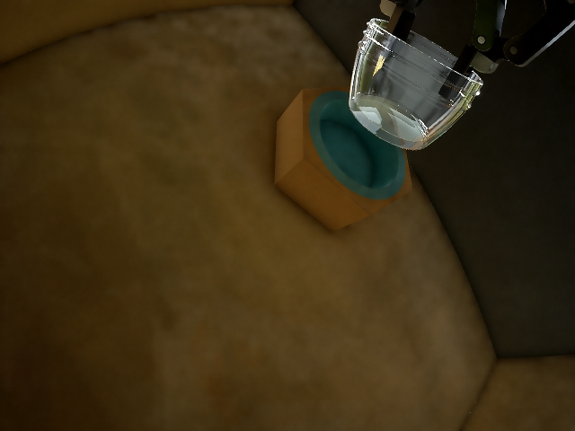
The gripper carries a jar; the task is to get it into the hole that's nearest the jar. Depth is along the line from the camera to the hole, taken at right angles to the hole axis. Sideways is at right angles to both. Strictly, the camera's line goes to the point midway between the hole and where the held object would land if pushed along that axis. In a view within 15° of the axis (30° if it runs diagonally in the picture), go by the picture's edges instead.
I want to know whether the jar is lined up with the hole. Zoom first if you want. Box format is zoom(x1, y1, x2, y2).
zoom(250, 0, 520, 270)
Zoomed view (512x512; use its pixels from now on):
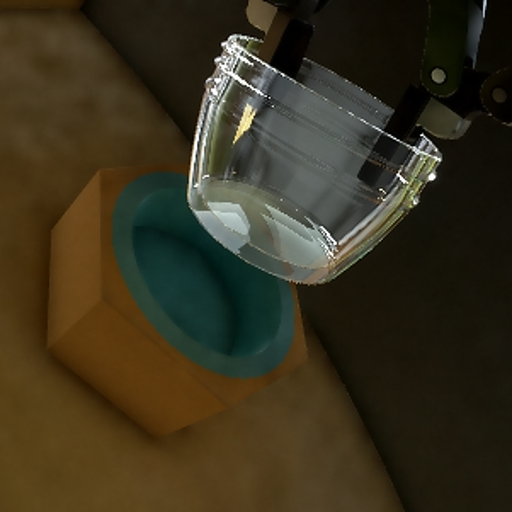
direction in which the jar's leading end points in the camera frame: [-0.26, 0.59, 0.77]
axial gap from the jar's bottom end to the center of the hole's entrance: 29.3 mm
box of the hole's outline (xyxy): [132, 188, 281, 356]
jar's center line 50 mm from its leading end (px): (322, 123)
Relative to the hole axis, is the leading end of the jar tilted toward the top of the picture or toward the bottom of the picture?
down
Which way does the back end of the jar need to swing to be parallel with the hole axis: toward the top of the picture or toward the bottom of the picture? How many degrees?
down, 20°
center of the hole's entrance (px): (213, 267)
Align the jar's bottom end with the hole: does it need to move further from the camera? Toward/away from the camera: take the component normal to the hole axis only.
no
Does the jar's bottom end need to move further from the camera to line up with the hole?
no
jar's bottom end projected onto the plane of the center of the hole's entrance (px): (215, 265)
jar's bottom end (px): (261, 230)
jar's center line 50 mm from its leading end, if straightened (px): (357, 160)
